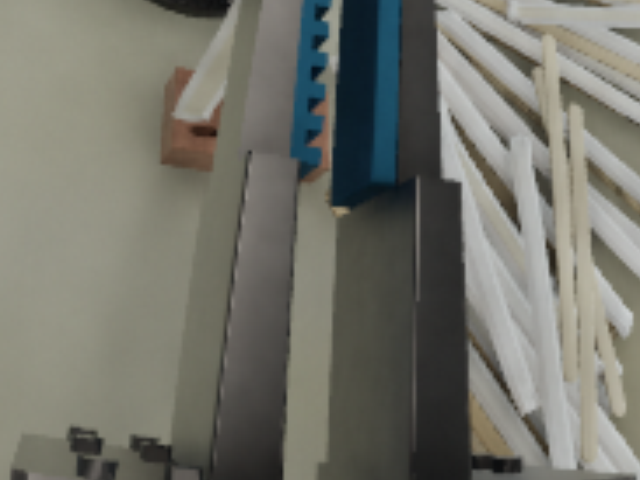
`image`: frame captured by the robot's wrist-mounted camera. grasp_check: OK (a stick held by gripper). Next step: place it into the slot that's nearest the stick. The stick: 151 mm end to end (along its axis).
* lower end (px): (189, 117)
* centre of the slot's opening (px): (204, 131)
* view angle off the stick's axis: 18°
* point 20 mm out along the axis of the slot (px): (224, 108)
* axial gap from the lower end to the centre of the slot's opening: 9.6 mm
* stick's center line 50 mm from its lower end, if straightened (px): (243, 44)
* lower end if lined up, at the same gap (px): (213, 120)
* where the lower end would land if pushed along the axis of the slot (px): (181, 128)

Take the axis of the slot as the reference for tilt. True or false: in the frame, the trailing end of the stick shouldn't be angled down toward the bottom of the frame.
True

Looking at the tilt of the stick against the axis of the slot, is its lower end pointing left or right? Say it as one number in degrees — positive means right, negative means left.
4
